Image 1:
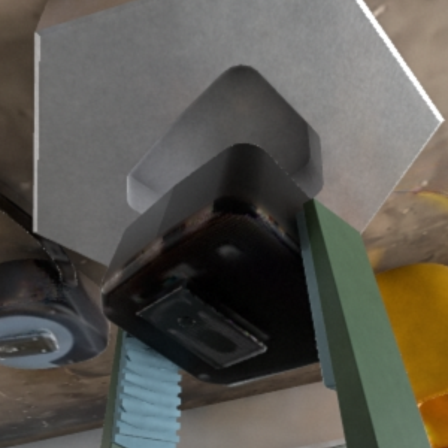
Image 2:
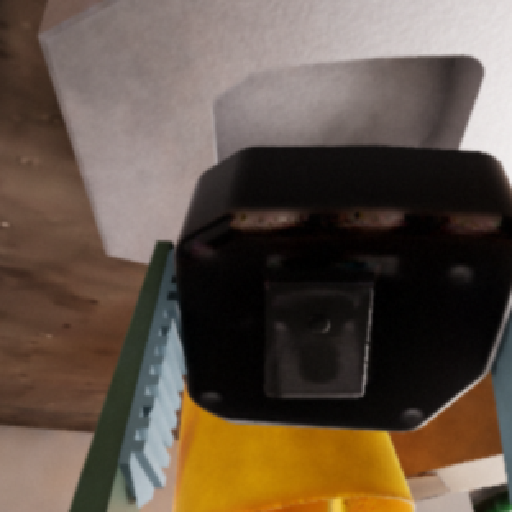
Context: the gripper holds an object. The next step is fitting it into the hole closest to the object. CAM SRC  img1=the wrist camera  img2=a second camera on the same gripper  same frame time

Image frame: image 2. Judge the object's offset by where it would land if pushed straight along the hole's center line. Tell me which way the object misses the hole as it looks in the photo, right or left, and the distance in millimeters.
Left, 6 millimeters
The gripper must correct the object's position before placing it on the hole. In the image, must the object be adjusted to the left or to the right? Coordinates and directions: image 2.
To the right
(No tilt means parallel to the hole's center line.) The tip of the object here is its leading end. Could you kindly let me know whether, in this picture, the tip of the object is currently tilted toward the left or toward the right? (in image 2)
The tip is tilted toward the right.
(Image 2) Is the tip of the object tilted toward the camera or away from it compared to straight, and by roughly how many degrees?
Away from the camera, 14.9°
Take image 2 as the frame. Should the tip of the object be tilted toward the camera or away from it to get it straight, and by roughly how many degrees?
Toward the camera, 14.9°
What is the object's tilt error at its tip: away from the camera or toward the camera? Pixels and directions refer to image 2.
The tip is off by 14.9° away from the camera.
